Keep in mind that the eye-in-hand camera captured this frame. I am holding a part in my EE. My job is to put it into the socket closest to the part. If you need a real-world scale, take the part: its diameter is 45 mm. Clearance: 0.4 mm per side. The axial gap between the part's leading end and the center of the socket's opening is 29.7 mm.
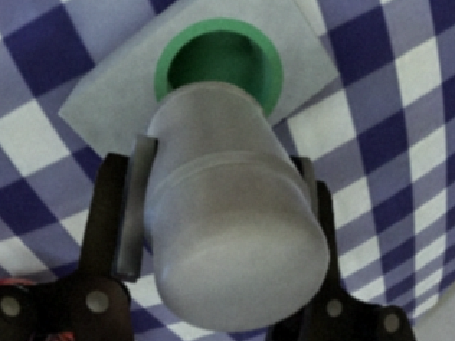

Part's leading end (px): (207, 142)
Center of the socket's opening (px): (220, 83)
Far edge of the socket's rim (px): (236, 128)
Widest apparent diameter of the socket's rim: 107 px
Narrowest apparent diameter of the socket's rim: 99 px
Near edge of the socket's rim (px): (202, 33)
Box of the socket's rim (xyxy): [166, 30, 272, 131]
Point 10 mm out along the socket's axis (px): (224, 91)
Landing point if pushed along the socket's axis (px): (198, 109)

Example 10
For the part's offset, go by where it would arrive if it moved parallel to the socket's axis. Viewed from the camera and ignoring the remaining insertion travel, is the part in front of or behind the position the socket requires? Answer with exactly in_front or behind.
behind

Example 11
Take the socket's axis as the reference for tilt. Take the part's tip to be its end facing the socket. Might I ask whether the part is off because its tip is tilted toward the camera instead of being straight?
No

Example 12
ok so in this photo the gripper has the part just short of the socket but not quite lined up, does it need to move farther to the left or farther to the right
farther to the right

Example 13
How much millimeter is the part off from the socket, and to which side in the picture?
12.5 mm to the left
